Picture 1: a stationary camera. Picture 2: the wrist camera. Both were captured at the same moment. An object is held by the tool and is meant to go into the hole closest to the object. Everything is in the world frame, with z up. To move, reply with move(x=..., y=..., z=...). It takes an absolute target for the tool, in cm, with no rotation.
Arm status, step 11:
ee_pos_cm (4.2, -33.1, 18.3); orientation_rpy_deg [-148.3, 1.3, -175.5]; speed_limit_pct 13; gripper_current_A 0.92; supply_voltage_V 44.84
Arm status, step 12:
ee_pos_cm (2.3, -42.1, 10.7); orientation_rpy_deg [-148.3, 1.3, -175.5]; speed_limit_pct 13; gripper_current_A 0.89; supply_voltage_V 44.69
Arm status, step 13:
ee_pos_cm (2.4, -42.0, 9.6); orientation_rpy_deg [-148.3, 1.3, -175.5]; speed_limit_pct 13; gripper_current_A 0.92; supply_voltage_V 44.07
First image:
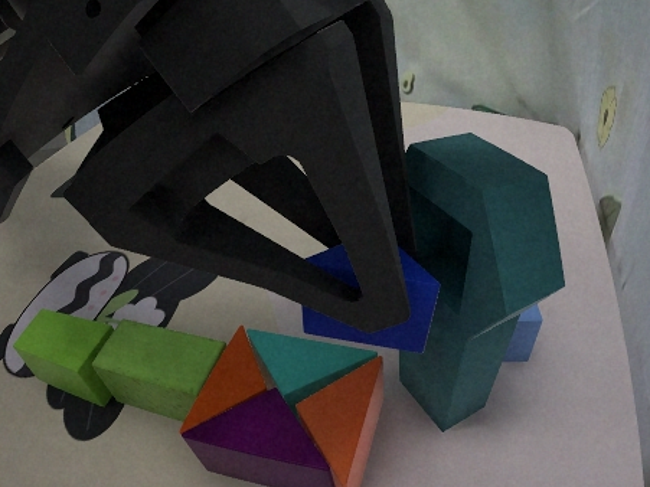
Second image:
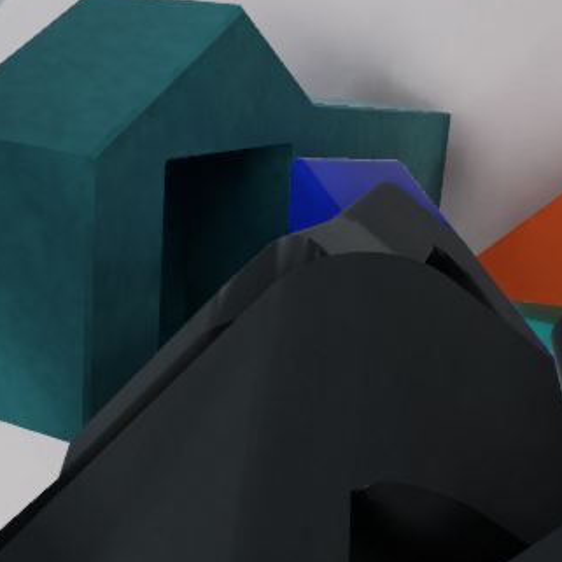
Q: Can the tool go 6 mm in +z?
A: move(x=2.4, y=-42.0, z=10.2)

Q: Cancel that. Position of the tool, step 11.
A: (4.2, -33.1, 18.3)
